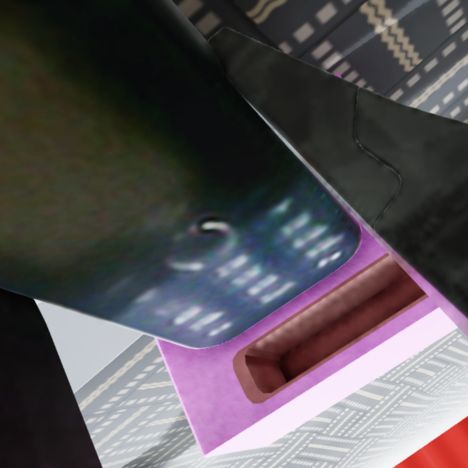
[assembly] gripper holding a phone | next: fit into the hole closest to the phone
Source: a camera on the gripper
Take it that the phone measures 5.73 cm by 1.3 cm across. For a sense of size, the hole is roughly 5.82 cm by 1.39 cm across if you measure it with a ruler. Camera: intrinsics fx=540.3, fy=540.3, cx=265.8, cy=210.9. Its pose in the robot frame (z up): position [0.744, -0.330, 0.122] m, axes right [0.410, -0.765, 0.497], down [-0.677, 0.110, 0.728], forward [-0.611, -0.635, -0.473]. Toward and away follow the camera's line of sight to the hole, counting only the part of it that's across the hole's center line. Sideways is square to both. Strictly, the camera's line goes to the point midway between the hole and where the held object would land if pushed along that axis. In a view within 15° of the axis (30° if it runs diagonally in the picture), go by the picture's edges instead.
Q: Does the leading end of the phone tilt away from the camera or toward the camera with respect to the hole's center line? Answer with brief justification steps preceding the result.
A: If it were straight, the phone would be seen about 24° from end-on
It's seen about 31° from end-on
Its back end leans 31 - 24 = 7° away from the camera, so its leading end points toward the camera
Final answer: Toward
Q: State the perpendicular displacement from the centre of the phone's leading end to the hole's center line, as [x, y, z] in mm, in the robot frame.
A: [5.9, -4.2, 15.8]
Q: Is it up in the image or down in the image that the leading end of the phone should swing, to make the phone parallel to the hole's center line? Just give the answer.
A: Up
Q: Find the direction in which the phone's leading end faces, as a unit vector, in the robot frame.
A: [-0.56, -0.82, 0.13]
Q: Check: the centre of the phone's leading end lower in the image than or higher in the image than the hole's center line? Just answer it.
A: Higher
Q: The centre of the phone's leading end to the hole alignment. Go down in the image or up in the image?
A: Down
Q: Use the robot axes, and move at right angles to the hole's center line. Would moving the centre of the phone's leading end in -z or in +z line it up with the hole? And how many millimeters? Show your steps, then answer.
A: Move down in the image ≈ 1.4 mm, along [-0.71, 0.51, 0.48]
Move away from the camera ≈ -17.3 mm, along [-0.40, 0.28, -0.87]
z: 1.4 × 0.48 + -17.3 × -0.87 = 15.7 mm
Final answer: 15.7 mm +z
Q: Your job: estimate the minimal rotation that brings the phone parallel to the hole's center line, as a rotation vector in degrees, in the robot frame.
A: [6, -4, -1]
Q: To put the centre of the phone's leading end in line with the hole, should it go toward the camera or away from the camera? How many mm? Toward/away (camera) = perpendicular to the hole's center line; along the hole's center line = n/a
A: 17.3 mm toward
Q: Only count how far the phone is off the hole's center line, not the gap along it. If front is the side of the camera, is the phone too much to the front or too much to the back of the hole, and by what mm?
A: Too much to the back, 17.3 mm.
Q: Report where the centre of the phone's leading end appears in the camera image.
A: (282, 286)
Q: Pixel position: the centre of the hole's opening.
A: (337, 319)
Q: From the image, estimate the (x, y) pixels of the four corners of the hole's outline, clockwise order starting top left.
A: (240, 353), (413, 239), (445, 281), (262, 398)
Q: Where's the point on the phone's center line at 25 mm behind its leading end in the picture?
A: (236, 258)
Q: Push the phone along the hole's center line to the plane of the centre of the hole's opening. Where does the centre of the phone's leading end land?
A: (286, 288)
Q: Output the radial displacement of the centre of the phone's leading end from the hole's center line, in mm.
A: 17.4
